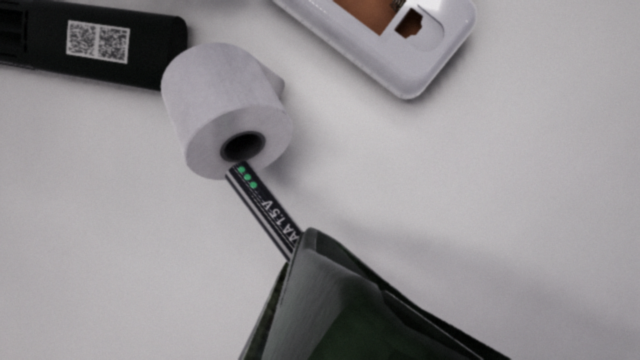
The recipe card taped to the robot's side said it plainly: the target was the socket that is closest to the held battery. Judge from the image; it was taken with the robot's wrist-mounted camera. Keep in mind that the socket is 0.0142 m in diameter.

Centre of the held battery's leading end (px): [236, 169]
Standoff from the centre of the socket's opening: 6 mm

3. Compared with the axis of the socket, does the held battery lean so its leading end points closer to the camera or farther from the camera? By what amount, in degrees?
Closer, 8.7 deg

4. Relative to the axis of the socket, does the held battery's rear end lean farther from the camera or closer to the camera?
Farther
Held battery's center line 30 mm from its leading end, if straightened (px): [268, 242]
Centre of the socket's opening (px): [243, 147]
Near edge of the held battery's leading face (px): [234, 163]

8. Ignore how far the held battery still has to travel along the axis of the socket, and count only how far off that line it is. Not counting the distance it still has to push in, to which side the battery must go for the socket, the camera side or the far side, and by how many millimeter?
To the camera side, 3 mm.

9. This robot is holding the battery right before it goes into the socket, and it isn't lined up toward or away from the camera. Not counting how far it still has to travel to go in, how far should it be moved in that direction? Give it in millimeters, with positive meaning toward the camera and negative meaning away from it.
+3 mm

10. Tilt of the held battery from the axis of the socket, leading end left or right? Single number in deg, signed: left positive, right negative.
12.1

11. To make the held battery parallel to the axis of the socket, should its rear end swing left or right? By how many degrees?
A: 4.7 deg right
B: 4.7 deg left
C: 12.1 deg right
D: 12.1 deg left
D
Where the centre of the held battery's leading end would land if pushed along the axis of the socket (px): [231, 157]
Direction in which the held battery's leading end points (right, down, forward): [-0.63, -0.75, 0.21]
